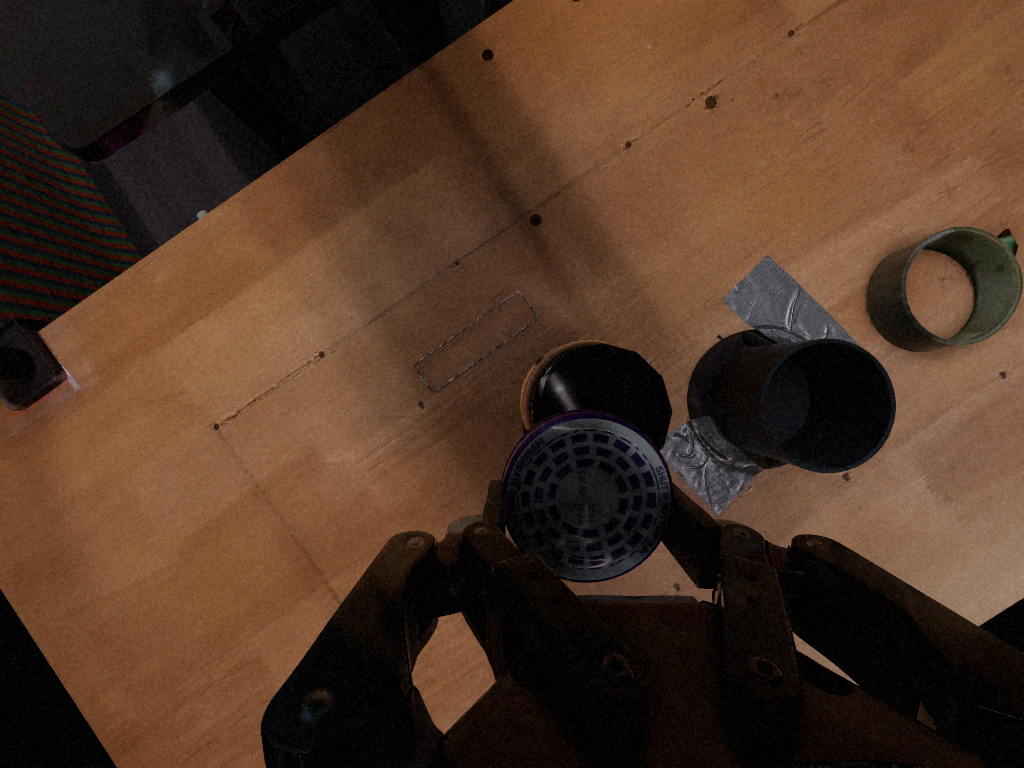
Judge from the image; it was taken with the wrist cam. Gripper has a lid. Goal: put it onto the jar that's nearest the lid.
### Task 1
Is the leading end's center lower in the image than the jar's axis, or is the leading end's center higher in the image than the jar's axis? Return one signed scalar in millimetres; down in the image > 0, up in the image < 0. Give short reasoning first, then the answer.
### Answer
Leading end at (583, 491), jar at (602, 412)
Gap along the axis ≈ 13.3 mm
Pushed straight on, it lands at (578, 483)
Its miss has a component of 70.2 px down in the image
Scale that way ≈ 2.29 px/mm
Offset = 70.2 / 2.29 = 30.7 mm
Final answer: 30.7
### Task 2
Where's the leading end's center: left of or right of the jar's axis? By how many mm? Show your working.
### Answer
Leading end at (583, 491), jar at (602, 412)
Gap along the axis ≈ 13.3 mm
Pushed straight on, it lands at (578, 483)
Its miss has a component of 23.4 px left
Scale that way ≈ 2.31 px/mm
Offset = 23.4 / 2.31 = 10.1 mm
Final answer: left, 10.1 mm
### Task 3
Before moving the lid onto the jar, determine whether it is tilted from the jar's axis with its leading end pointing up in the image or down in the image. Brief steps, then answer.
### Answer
Leading end at (583, 491)
10 mm back along its center line: (588, 500)
If it were straight, that would be at (587, 499)
The difference has a component of 1.2 px down in the image
At about 2.65 px/mm, that's 1.2 / 2.65 = 0.5 mm
Its tail end leans asin(0.5 / 10) = 3° that way, so its leading end points up in the image
Final answer: up
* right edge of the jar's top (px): (672, 413)
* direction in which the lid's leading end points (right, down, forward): [-0.01, -0.05, 1.00]
